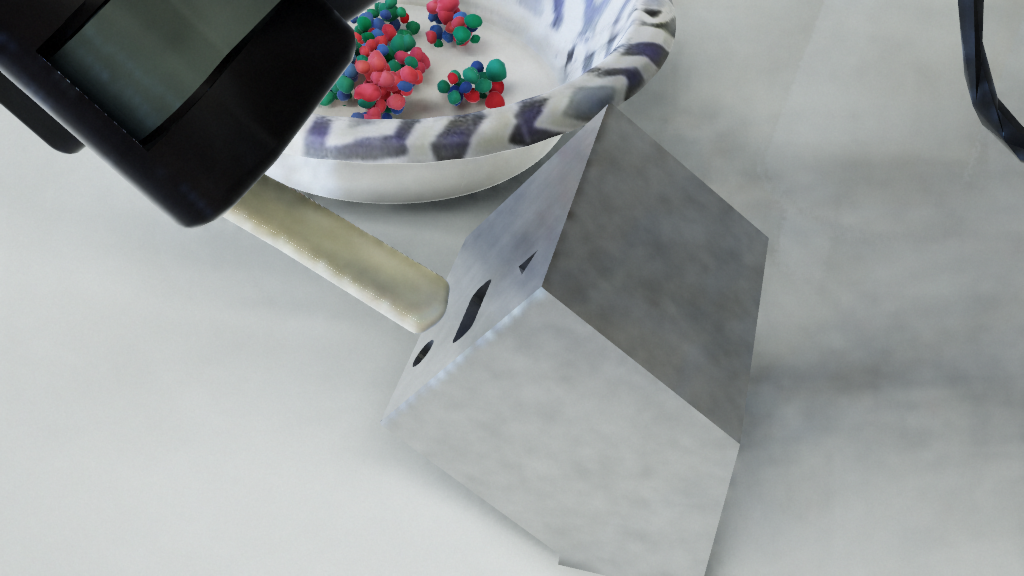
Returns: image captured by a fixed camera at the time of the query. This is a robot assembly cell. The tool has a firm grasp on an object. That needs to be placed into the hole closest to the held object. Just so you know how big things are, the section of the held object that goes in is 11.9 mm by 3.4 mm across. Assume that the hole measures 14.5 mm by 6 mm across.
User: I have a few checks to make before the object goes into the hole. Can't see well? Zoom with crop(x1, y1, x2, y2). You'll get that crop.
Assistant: crop(240, 120, 570, 450)
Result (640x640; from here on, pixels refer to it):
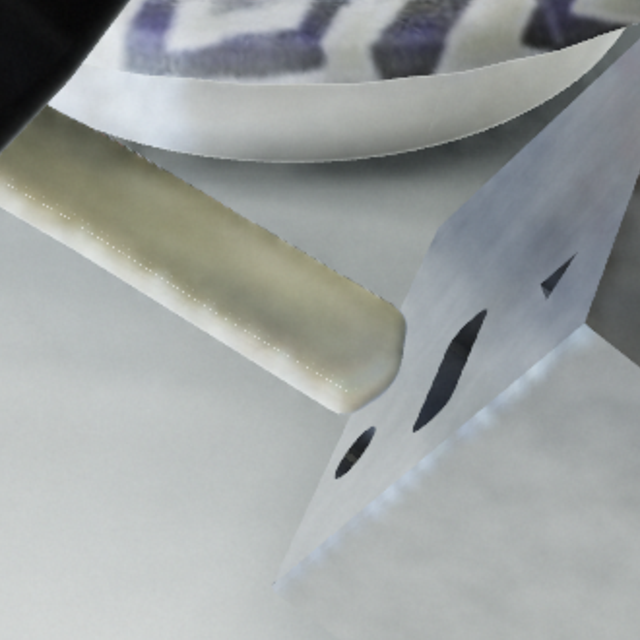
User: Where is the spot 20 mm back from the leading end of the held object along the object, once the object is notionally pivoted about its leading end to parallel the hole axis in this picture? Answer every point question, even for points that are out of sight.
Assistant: (214, 235)
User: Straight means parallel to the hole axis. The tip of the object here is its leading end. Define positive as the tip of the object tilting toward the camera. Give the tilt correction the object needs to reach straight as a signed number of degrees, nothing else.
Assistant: -7
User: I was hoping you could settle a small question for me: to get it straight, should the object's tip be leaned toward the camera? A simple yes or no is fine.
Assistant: No
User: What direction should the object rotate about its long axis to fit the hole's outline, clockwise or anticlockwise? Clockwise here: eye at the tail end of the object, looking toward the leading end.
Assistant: anticlockwise
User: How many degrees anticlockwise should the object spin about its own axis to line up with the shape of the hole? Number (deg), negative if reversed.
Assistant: 11
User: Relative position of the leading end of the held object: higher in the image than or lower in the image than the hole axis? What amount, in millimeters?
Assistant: 3.3 mm lower
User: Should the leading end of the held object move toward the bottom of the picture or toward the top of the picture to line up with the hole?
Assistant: up
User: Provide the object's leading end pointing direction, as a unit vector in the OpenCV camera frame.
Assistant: [0.85, 0.52, 0.13]
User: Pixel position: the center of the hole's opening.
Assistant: (450, 369)
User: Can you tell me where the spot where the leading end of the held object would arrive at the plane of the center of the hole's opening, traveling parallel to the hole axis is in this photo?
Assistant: (425, 397)
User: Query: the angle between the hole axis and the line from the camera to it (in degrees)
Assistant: 77
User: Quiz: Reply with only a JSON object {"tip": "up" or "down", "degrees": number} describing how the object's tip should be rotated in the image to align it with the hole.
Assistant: {"tip": "down", "degrees": 6}
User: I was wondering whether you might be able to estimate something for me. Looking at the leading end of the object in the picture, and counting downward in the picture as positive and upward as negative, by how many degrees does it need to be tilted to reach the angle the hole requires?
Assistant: +6°
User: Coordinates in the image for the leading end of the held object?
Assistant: (397, 375)
